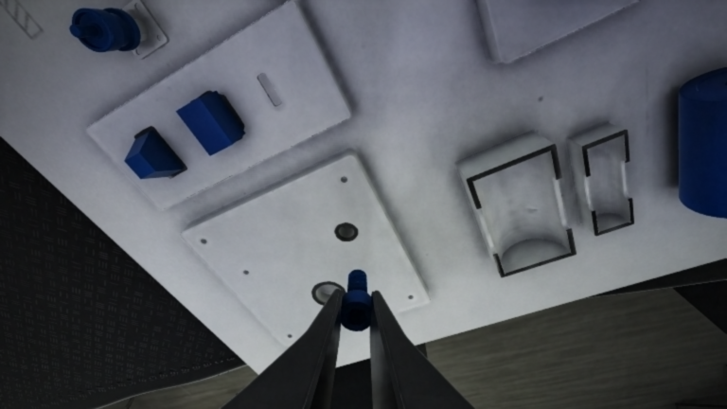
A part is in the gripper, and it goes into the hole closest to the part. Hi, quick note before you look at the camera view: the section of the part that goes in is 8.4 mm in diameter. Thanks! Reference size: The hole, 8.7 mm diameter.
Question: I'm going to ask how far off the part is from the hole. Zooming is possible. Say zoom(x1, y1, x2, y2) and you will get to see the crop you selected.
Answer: zoom(290, 190, 460, 360)
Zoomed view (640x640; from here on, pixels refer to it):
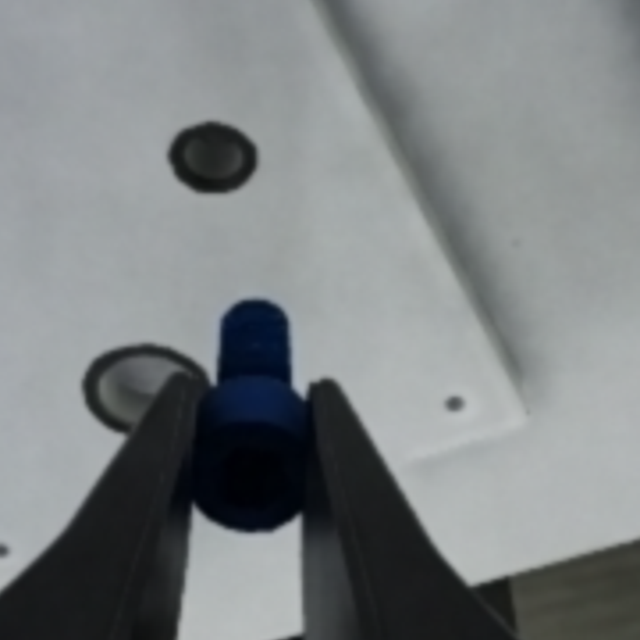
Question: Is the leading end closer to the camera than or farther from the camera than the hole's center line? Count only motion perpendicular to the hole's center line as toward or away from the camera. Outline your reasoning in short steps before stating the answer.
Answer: Leading end at [255, 327], hole at [213, 158]
Gap along the axis ≈ 35.7 mm
Pushed straight in, it lands at [264, 155]
Its miss has a component of 7.6 px closer to the camera
Scale that way ≈ 5.64 px/mm
Offset = 7.6 / 5.64 = 1.3 mm
Answer: Closer
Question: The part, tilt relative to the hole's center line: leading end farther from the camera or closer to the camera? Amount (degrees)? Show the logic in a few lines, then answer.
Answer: If it were straight, the part would be seen about 43° from end-on
It's seen about 30° from end-on
Its rear end leans 43 - 30 = 13° closer to the camera, so its leading end points farther from the camera
Answer: 13 degrees farther
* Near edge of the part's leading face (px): [258, 296]
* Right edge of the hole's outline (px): [243, 161]
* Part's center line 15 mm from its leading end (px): [251, 400]
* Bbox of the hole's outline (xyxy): [183, 133, 243, 183]
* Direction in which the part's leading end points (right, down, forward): [0.00, -0.29, 0.96]
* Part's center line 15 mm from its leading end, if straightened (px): [249, 424]
